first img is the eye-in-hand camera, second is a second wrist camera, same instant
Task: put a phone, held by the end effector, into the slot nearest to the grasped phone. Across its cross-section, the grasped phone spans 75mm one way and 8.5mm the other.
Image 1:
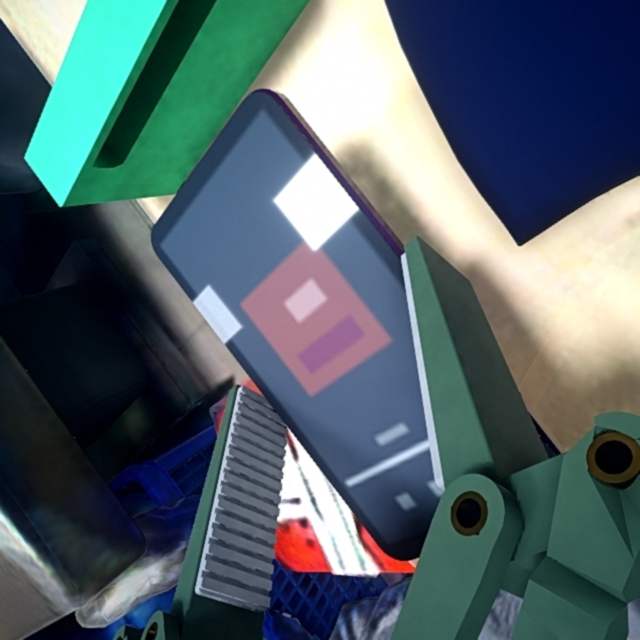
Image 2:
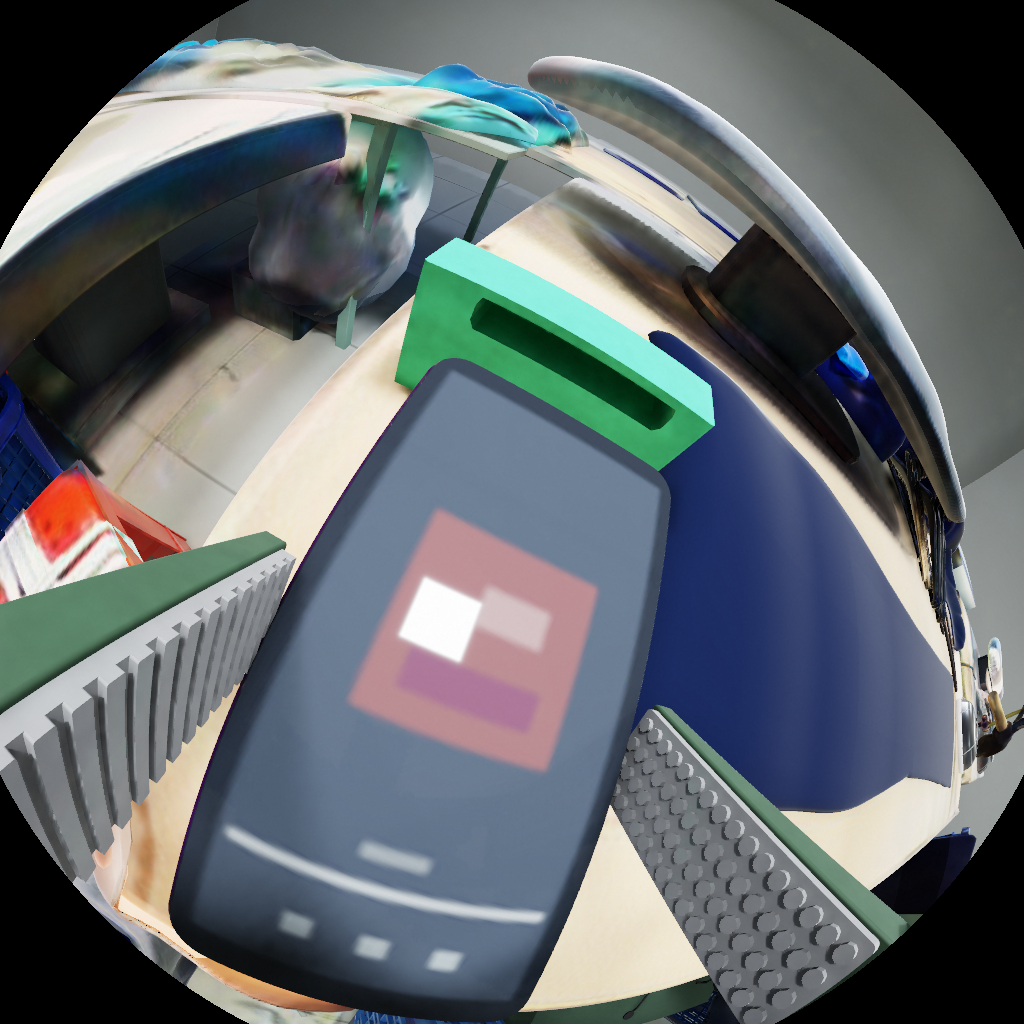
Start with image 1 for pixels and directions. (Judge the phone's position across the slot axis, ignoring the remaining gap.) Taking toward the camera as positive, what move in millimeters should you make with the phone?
-5.5 mm
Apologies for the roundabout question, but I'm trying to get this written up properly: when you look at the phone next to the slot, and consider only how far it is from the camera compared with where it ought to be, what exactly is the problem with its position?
It's too close to the camera
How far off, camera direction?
5.5 mm too close to the camera.
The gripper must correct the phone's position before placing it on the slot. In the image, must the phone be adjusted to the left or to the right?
To the right
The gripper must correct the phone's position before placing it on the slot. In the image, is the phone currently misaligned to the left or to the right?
To the left
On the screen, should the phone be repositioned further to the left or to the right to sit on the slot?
It should be repositioned further to the right.
